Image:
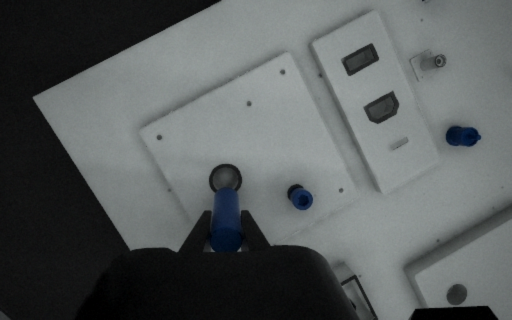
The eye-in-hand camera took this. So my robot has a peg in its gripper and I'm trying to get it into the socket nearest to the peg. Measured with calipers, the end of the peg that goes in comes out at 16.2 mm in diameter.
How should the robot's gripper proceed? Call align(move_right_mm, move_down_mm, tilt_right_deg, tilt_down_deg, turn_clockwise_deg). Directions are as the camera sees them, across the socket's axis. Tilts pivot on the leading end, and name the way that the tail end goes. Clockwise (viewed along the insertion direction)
align(-0.3, -10.7, 1, -11, 0)

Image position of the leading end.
(226, 198)

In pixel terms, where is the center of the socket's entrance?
(225, 180)

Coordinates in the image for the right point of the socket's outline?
(238, 179)

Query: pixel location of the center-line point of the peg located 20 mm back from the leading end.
(226, 212)

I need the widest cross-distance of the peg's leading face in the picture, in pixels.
25

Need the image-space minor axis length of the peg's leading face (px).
23

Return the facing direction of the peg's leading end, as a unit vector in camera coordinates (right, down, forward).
[-0.09, -0.30, 0.95]

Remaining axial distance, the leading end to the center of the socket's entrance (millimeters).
Can't tell exactly when looking along the axis: about 1 to 23 mm. A look from the side would settle it.

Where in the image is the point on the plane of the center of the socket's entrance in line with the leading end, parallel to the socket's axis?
(226, 196)
